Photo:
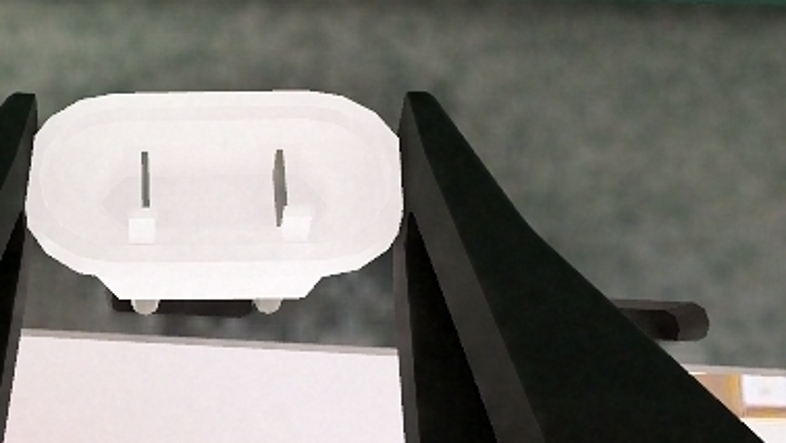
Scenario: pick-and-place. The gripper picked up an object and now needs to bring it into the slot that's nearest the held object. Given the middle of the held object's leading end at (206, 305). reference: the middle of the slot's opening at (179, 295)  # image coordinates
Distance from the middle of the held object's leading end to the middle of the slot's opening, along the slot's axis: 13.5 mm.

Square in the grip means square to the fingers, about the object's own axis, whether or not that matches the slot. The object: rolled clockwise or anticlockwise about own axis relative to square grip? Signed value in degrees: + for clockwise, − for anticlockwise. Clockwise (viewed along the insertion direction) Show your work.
Across its leading end, its midline runs from (134, 306) to (278, 304)
Square in the fingers, that would run from (134, 301) to (278, 310)
So it's rolled about 4° anticlockwise
Answer: -4

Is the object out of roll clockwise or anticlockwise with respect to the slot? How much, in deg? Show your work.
Across its leading end, its midline runs from (134, 306) to (278, 304)
Matched to the slot, that would run from (134, 301) to (278, 309)
So it's rolled about 4° anticlockwise
Answer: Anticlockwise, 4°

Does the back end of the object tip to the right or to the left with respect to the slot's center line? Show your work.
Leading end at (206, 305)
30 mm back along its center line: (212, 208)
If it were straight, that would be at (205, 285)
The difference has a component of 8.7 px to the right
At about 7.95 px/mm, that's 8.7 / 7.95 = 1.1 mm
Its back end leans asin(1.1 / 30) = 2° that way, so its leading end points to the left
Answer: Right

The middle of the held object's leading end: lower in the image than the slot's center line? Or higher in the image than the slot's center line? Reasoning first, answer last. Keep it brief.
Leading end at (206, 305), slot at (179, 295)
Gap along the axis ≈ 13.5 mm
Pushed straight in, it lands at (206, 313)
Its miss has a component of 17.5 px toward the bottom of the picture
Scale that way ≈ 6.57 px/mm
Offset = 17.5 / 6.57 = 2.7 mm
Answer: Lower

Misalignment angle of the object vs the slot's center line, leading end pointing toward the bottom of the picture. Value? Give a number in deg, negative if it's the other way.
19

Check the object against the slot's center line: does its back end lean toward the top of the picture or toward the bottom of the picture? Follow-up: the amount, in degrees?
Up, 19°

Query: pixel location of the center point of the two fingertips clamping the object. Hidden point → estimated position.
(216, 127)

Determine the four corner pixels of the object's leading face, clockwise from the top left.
(133, 293), (277, 292), (279, 317), (134, 319)

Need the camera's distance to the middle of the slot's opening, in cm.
22.2 cm

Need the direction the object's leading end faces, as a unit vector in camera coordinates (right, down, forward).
[0.03, 0.58, 0.82]

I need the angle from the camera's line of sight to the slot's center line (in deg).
5°
